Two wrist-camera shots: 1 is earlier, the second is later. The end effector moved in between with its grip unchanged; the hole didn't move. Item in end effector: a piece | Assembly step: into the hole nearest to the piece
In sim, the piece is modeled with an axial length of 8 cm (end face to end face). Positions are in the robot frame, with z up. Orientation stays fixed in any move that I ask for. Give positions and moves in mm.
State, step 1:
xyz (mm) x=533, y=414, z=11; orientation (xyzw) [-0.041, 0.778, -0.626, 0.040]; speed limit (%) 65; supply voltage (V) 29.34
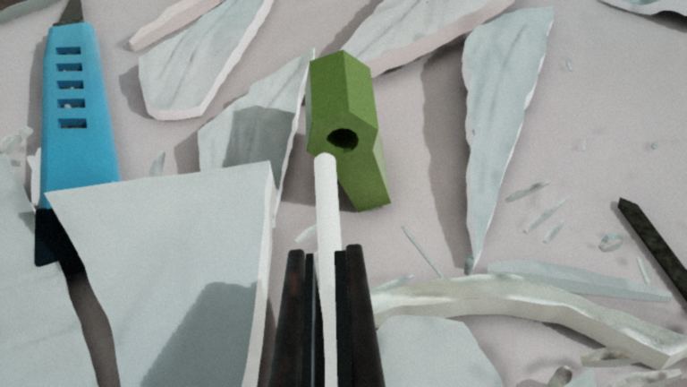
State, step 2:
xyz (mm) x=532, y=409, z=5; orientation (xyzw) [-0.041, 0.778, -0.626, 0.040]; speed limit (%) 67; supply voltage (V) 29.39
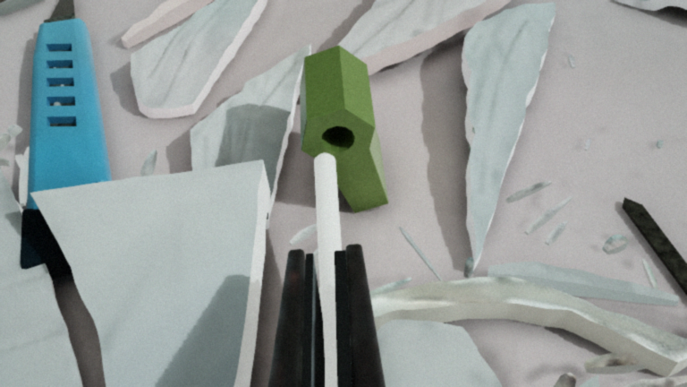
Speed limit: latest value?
67%

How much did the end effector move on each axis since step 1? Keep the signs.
x=-1, y=-5, z=-6

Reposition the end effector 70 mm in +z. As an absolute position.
x=532, y=409, z=75
